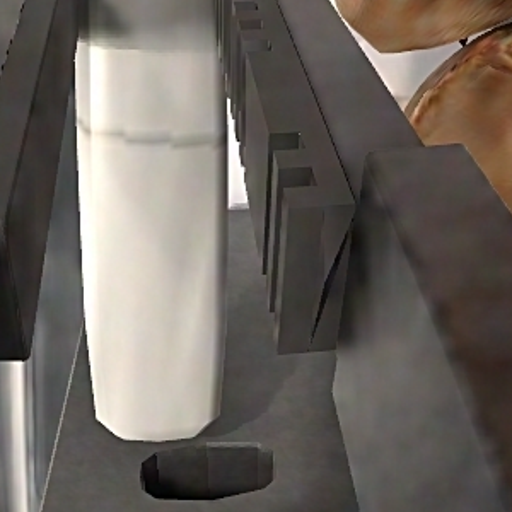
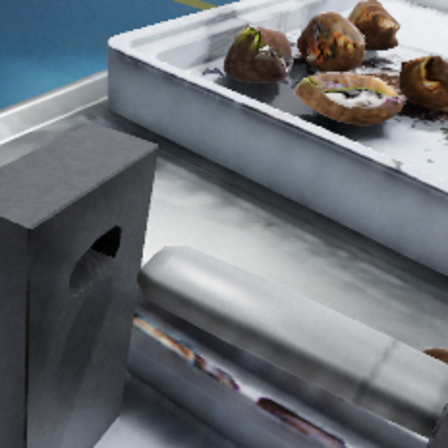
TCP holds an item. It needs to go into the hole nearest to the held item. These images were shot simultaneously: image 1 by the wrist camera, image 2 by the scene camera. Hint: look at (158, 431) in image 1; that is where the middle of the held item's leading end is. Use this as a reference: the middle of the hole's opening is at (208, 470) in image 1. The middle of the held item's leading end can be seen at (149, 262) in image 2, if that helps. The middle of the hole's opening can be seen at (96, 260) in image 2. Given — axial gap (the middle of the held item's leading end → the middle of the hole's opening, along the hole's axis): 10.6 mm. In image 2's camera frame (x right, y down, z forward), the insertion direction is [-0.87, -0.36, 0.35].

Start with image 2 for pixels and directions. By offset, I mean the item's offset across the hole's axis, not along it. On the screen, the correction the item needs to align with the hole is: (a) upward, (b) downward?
(b) downward
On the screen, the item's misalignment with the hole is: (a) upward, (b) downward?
(a) upward
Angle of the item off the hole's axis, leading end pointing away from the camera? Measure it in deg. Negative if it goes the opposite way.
2
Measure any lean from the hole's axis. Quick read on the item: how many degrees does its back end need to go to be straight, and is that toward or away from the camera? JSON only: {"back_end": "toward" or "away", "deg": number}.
{"back_end": "away", "deg": 2}
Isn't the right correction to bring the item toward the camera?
Yes
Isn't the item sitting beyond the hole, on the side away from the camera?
Yes
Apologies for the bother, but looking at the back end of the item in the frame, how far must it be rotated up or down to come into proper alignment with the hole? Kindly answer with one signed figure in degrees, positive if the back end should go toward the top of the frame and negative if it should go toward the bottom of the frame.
+3°
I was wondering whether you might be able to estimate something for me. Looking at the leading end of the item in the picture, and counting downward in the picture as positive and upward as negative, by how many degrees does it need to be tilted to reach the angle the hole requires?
+3°
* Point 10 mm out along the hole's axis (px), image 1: (206, 434)
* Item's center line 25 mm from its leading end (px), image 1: (157, 320)
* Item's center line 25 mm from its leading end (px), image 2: (238, 305)
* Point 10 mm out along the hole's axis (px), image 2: (131, 275)
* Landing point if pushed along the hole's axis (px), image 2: (112, 247)
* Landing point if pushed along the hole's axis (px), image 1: (162, 470)
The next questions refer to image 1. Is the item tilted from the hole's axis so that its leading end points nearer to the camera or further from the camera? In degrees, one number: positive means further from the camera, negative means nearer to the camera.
-1
